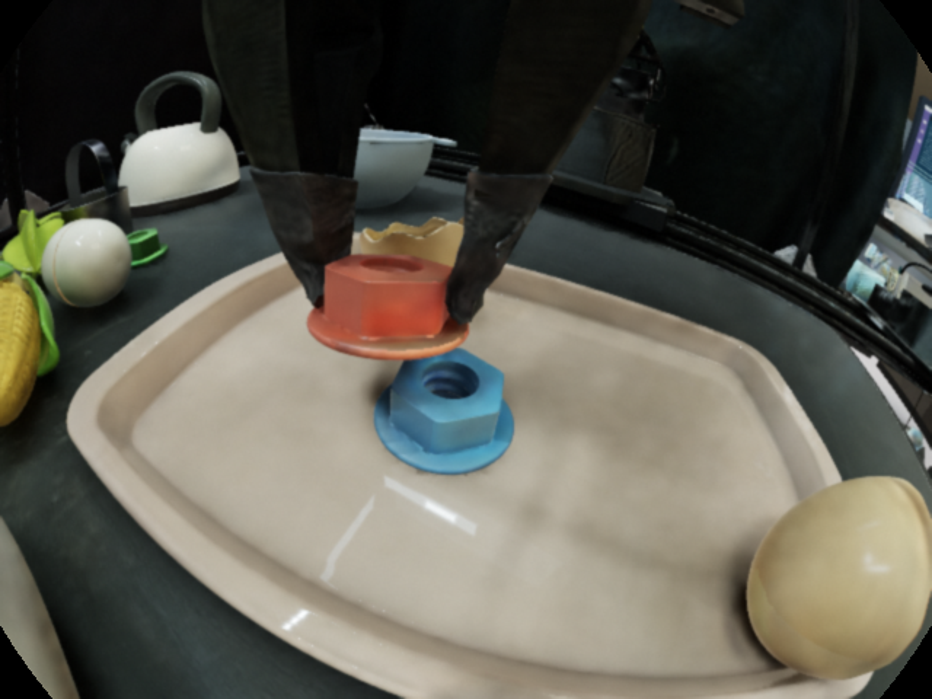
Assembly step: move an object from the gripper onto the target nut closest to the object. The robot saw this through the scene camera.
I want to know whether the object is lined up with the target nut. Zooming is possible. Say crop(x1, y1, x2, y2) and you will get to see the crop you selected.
crop(220, 160, 590, 530)
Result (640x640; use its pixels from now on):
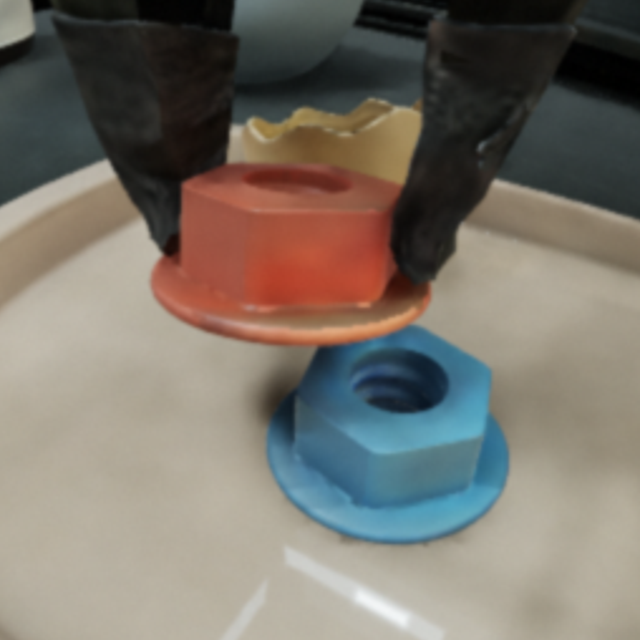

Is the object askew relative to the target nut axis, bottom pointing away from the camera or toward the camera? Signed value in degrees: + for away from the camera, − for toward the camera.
-10

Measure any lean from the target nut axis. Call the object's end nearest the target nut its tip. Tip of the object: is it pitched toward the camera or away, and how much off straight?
Toward, 10°

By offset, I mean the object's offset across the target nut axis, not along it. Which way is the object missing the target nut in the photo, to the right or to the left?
It's missing it to the left.

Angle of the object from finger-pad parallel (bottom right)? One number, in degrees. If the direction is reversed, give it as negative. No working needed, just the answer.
0

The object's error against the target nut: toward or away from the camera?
Away

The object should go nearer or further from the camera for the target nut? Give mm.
Nearer, 3.2 mm.

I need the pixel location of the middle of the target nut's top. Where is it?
(399, 378)

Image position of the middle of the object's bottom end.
(290, 286)

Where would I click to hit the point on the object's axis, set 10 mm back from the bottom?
(295, 207)

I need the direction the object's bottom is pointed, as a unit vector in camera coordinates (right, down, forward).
[-0.13, 0.90, 0.41]

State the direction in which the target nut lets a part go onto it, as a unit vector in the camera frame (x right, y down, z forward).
[-0.14, 0.81, 0.56]

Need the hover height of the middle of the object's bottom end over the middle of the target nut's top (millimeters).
10.3

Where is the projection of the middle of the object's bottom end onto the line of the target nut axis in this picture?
(409, 311)

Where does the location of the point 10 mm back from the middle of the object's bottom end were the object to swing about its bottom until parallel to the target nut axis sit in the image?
(294, 212)

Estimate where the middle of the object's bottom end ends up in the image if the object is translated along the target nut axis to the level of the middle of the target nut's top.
(288, 352)

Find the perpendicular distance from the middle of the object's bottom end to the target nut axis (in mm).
15.0
